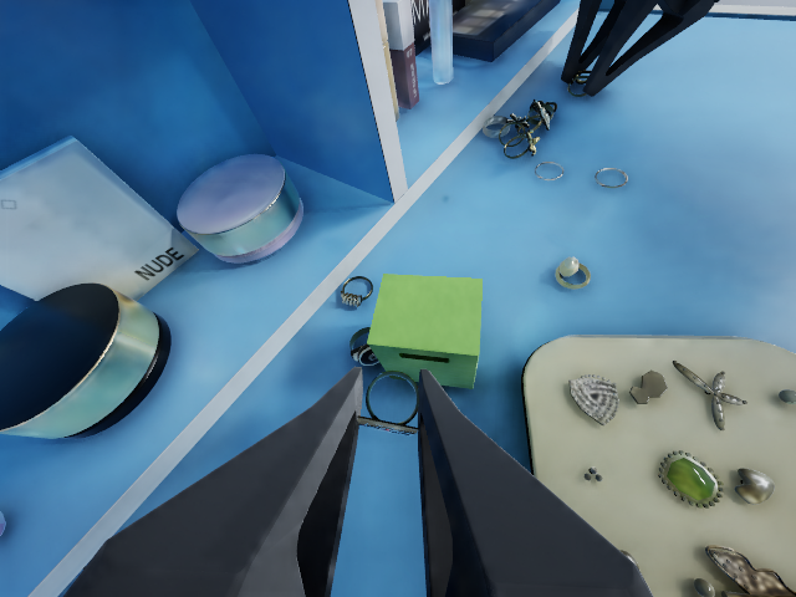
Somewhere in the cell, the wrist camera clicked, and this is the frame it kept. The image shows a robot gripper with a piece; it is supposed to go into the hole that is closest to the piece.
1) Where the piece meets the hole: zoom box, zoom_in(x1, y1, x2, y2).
zoom_in(330, 310, 480, 460)
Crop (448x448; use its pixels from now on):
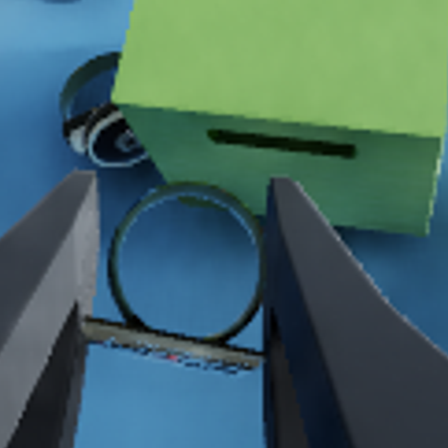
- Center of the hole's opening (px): (281,143)
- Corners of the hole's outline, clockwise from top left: (204,128), (357,145), (358,159), (210,142)
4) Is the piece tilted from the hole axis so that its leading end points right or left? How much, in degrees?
Right, 0.5°
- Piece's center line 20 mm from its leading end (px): (172,352)
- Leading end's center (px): (203,184)
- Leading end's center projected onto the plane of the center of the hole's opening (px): (215,116)
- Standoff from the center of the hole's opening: 9.1 mm
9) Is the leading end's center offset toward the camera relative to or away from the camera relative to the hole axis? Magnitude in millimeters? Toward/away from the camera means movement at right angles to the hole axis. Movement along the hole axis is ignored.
Toward, 6.4 mm
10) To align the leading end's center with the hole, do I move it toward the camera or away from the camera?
Away
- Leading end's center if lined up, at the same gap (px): (272,209)
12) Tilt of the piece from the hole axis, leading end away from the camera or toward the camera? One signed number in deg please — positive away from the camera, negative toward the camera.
0.1
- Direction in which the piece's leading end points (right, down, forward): [0.18, -0.86, 0.48]
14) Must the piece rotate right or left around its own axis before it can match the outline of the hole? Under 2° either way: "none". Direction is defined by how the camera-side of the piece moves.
Left
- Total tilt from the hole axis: 0.5°
